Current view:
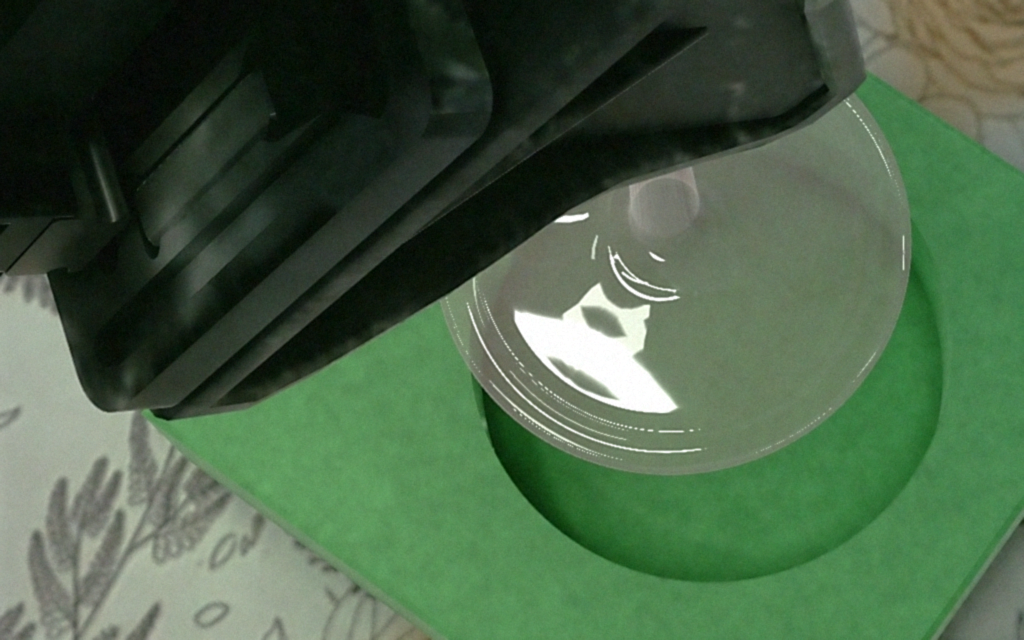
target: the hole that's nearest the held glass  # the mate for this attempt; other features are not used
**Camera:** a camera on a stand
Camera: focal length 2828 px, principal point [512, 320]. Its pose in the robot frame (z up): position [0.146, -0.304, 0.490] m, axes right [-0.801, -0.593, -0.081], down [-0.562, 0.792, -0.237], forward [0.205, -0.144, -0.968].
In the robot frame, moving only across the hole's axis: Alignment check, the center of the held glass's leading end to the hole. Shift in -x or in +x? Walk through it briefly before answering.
Move right ≈ 5.2 mm, along [-0.80, -0.59, 0.00]
Move down in the image ≈ 13.4 mm, along [-0.59, 0.80, 0.00]
x: 5.2 × -0.8 + 13.4 × -0.59 = -12.1 mm
Answer: -x

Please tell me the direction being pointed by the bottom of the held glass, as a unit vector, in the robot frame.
[-0.02, 0.00, -1.00]

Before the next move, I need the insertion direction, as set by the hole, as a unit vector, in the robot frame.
[0.00, 0.00, -1.00]

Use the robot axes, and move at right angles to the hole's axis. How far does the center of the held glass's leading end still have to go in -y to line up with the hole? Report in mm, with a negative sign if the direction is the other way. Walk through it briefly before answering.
Move right ≈ 5.2 mm, along [-0.80, -0.59, 0.00]
Move down in the image ≈ 13.4 mm, along [-0.59, 0.80, 0.00]
y: 5.2 × -0.59 + 13.4 × 0.8 = 7.7 mm
Answer: -7.7

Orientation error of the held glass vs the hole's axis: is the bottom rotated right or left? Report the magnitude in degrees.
right, 1°

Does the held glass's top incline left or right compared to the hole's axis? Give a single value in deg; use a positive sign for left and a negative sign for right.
1

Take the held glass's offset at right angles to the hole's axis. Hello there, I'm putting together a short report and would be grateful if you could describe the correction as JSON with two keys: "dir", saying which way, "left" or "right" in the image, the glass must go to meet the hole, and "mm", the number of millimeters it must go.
{"dir": "right", "mm": 5.2}

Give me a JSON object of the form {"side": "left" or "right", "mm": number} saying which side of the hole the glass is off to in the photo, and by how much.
{"side": "left", "mm": 5.2}

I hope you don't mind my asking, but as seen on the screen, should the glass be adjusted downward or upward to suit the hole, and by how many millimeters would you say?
Downward, 13.4 mm

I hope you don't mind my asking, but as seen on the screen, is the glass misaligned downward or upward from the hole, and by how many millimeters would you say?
Upward, 13.4 mm
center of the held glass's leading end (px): [670, 243]
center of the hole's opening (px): [708, 343]
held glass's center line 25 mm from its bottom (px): [663, 193]
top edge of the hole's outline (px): [705, 113]
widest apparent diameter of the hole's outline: 482 px
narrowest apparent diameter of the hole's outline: 465 px
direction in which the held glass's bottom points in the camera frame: [0.09, 0.25, 0.96]

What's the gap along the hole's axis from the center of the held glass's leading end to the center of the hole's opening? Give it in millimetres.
Can't tell exactly when looking along the axis: about 0 to 28 mm. A look from the side would settle it.
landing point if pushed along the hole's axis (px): [672, 256]
